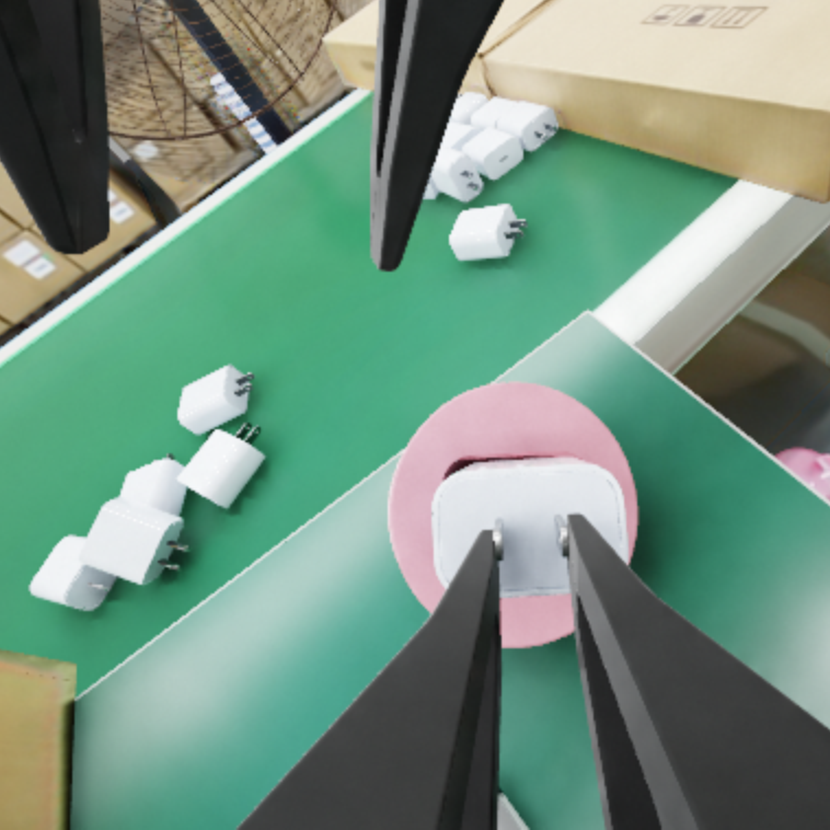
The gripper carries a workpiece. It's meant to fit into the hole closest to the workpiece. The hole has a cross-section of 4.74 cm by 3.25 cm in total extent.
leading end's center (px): (526, 506)
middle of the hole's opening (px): (520, 507)
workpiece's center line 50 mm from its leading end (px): (530, 537)
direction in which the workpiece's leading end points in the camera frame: [0.03, 0.14, 0.99]
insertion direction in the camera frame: [-0.22, 0.25, 0.94]
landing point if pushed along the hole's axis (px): (520, 506)
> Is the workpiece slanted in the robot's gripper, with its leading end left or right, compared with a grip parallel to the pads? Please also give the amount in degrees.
0°
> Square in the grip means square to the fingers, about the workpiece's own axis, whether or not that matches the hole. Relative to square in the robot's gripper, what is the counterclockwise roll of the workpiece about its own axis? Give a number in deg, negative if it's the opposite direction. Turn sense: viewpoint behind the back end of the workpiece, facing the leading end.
1
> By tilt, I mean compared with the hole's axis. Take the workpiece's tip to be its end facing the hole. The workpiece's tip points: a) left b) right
b
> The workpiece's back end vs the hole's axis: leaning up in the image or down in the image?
down
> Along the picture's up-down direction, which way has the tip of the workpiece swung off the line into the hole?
Upward
